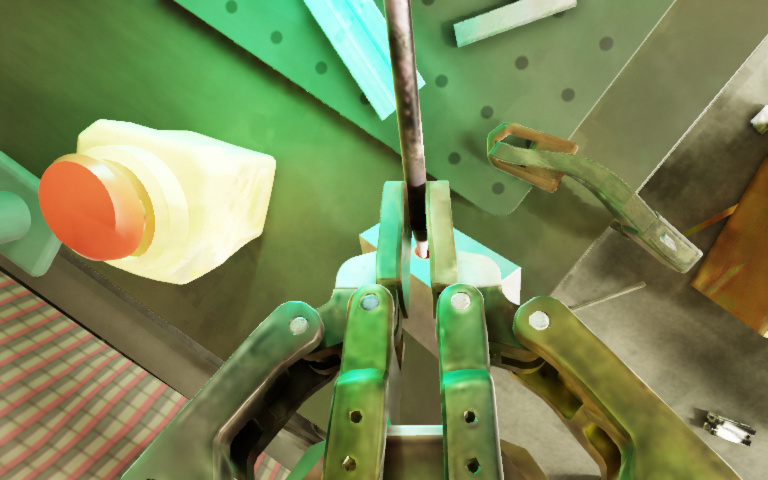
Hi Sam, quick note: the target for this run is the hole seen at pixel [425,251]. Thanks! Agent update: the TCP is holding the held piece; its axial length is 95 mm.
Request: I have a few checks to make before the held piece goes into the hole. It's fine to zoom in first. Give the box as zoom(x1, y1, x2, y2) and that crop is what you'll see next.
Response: zoom(350, 170, 510, 330)
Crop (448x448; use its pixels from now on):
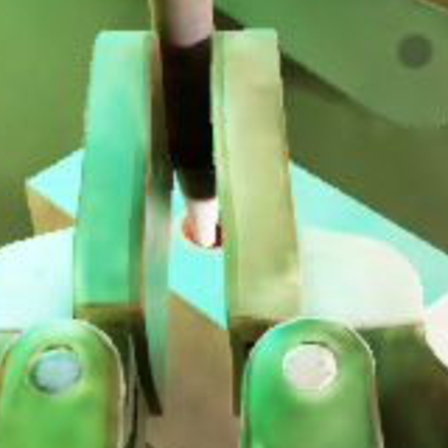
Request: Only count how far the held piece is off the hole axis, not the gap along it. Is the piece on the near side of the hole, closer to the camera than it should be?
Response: Yes
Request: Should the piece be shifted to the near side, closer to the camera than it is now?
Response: No
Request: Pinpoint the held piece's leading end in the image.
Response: (204, 241)
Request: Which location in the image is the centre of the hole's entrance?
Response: (210, 228)
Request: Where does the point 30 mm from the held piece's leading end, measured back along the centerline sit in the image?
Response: (183, 38)
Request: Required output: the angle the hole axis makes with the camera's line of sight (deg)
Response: 49.0°
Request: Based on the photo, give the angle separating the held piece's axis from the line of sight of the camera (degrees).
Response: 49.2°
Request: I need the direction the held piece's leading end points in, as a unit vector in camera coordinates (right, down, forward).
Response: [0.13, 0.77, 0.62]
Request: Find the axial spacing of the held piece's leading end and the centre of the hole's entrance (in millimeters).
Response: 6.8 mm
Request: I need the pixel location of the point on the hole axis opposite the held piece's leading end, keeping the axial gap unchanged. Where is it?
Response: (206, 189)
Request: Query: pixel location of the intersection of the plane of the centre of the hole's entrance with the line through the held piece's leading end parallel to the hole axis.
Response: (209, 280)
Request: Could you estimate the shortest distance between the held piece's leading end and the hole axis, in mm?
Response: 10.1 mm
